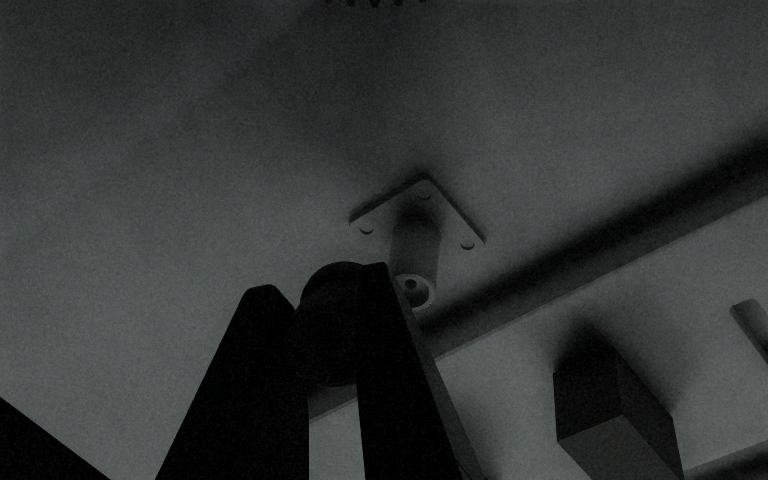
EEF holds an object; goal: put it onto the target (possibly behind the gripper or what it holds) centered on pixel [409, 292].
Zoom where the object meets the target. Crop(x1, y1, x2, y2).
crop(240, 200, 520, 480)
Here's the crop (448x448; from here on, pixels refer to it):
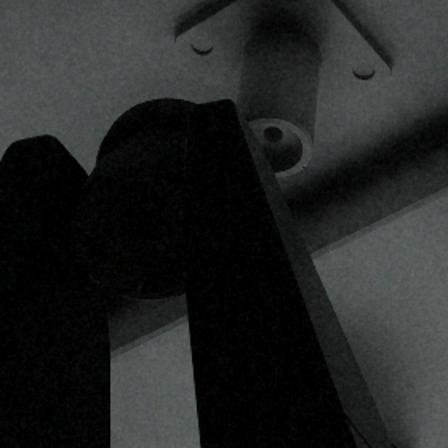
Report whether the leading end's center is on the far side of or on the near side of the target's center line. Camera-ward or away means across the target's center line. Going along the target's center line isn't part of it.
far side
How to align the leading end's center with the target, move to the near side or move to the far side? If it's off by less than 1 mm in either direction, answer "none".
near side
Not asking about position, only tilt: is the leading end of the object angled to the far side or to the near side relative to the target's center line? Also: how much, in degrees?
far side, 14°
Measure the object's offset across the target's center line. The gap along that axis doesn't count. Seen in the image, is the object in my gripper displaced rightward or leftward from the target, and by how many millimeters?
Leftward, 9.1 mm
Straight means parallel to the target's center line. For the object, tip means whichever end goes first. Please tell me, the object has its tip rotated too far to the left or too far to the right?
Too far to the right.
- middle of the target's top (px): (271, 148)
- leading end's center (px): (174, 164)
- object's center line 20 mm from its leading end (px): (128, 265)
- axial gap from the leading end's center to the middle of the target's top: 2.4 mm
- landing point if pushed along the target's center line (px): (178, 149)
